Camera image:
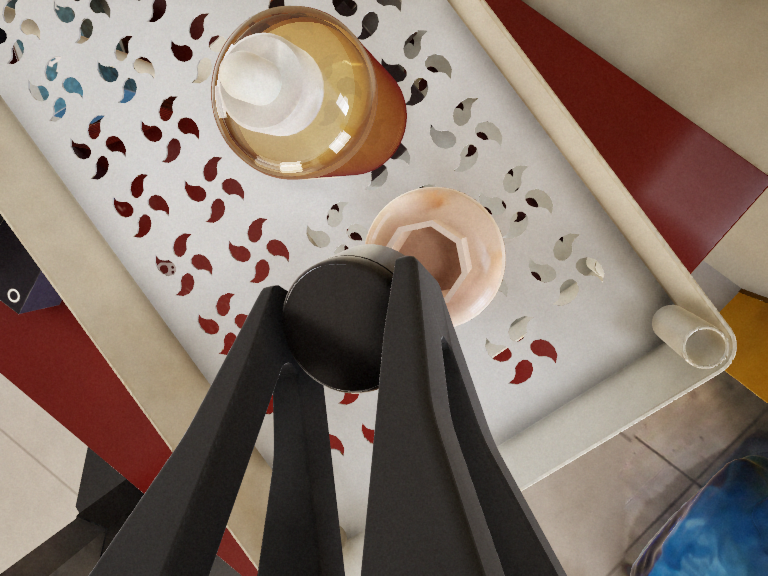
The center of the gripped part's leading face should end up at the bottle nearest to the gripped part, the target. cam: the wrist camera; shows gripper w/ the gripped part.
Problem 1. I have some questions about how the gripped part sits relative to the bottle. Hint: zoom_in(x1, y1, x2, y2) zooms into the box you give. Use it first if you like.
zoom_in(300, 180, 520, 400)
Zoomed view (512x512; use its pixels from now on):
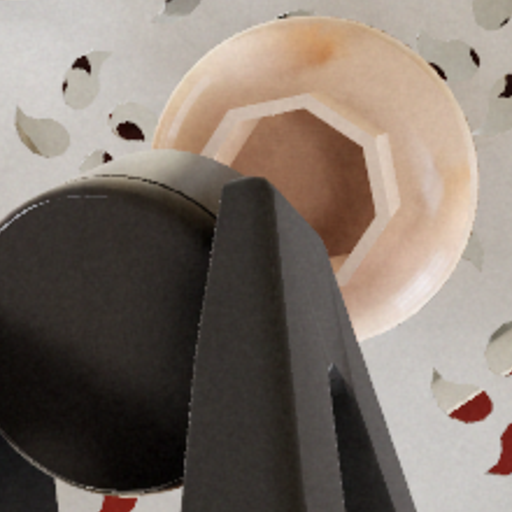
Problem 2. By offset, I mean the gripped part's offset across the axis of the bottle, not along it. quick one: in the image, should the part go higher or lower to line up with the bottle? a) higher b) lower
a
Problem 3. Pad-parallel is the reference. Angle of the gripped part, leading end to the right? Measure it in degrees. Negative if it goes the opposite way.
+0.1
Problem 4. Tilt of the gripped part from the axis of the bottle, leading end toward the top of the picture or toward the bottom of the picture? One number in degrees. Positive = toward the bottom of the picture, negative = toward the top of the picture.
-6.5
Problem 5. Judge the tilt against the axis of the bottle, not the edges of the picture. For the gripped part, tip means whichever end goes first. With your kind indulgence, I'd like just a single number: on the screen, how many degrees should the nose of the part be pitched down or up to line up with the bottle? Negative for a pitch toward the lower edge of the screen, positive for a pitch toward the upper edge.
-6.5°
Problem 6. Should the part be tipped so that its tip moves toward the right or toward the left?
Its tip should move toward the left.
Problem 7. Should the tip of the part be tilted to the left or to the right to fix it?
The tip should be tilted to the left.
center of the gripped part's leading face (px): [172, 289]
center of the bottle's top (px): [286, 197]
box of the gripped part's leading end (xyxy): [42, 149, 310, 423]
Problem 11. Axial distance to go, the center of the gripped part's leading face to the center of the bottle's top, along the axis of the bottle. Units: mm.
Unclear from nearly end-on: about 9 to 25 mm. A look from the side would settle it.
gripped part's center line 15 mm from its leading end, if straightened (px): [133, 319]
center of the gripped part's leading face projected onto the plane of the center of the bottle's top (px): [210, 260]
